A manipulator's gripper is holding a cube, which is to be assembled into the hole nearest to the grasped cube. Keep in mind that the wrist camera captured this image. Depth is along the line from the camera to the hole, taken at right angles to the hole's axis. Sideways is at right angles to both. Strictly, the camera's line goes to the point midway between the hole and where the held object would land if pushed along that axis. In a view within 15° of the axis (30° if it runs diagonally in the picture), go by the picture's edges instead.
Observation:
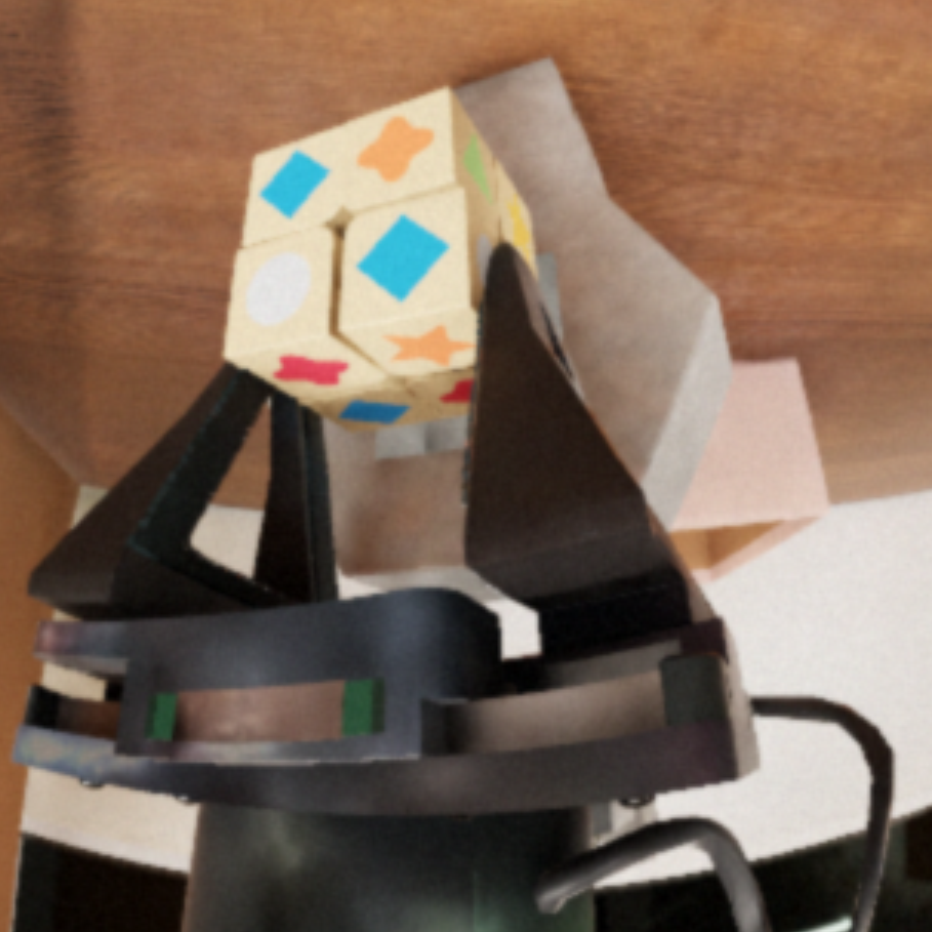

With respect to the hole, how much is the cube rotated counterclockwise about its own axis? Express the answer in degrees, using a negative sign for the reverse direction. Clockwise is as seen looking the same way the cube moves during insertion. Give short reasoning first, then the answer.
Across its leading end, its midline runs from [354, 342] to [540, 299]
Matched to the hole, that would run from [354, 341] to [541, 300]
So it's rolled about 1° counterclockwise
=> 1
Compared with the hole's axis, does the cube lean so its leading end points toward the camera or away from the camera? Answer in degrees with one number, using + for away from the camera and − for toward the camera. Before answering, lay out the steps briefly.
Leading end at [443, 322]
50 mm back along its center line: [338, 218]
If it were straight, that would be at [338, 200]
The difference has a component of 12.7 px toward the camera
At about 3.32 px/mm, that's 12.7 / 3.32 = 3.8 mm
Its rear end leans asin(3.8 / 50) = 4° that way, so its leading end points away from the camera
=> 4
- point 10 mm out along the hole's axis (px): [452, 337]
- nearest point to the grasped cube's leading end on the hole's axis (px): [436, 319]
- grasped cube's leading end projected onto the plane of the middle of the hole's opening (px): [474, 358]
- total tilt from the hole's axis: 5 degrees
